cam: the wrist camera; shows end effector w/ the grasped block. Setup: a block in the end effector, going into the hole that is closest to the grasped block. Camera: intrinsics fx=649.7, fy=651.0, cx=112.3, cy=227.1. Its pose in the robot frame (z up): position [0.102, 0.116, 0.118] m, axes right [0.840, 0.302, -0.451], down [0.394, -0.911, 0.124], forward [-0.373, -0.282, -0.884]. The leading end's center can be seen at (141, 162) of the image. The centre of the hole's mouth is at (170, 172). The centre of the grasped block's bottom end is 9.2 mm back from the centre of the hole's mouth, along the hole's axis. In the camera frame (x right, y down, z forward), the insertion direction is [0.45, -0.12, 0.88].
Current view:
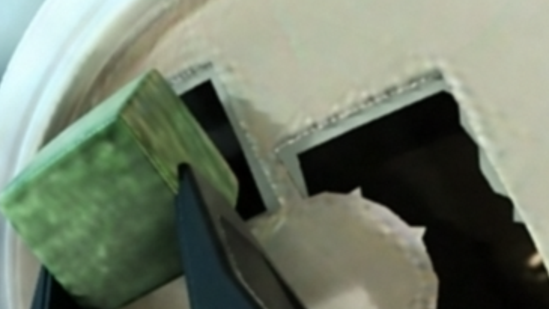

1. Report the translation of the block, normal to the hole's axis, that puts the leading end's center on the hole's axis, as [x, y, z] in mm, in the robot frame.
[3.4, -1.3, 0.0]

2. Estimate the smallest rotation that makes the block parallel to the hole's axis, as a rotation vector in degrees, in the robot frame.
[-15, -17, 0]

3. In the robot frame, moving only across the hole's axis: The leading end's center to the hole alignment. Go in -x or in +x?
+x

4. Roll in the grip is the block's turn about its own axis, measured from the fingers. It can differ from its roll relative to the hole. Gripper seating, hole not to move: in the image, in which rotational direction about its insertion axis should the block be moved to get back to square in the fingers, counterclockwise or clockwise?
Counterclockwise

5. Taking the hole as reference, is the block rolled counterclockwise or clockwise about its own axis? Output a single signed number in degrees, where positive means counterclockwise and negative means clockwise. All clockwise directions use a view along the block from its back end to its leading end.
+4

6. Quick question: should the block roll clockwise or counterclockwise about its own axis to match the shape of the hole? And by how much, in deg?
Clockwise, 4 deg

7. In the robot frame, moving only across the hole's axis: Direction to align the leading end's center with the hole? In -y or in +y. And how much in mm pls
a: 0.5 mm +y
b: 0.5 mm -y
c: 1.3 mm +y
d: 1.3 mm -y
d

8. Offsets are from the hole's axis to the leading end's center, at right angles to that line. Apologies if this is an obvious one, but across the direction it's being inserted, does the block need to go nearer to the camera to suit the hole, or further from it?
nearer

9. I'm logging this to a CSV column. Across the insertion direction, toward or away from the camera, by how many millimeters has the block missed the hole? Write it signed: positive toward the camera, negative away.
-2.4

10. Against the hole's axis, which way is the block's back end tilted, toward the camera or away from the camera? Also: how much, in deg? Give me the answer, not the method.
Toward, 9 deg

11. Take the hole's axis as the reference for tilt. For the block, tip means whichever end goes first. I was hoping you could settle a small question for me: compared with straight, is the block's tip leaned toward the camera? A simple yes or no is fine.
No

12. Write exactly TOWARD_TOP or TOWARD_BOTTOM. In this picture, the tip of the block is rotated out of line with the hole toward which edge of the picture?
TOWARD_TOP

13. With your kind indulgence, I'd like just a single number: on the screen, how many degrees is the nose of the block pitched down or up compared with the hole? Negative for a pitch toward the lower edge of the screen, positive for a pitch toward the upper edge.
+21°

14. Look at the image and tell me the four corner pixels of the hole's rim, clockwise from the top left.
(73, 141), (208, 57), (282, 208), (135, 276)

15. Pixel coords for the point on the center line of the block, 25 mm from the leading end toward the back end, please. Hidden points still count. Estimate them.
(111, 216)

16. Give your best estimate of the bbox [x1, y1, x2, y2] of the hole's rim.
[73, 57, 282, 276]

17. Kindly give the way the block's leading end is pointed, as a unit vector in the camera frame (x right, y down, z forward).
[0.25, -0.46, 0.85]

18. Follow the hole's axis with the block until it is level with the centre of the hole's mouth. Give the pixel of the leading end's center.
(158, 161)
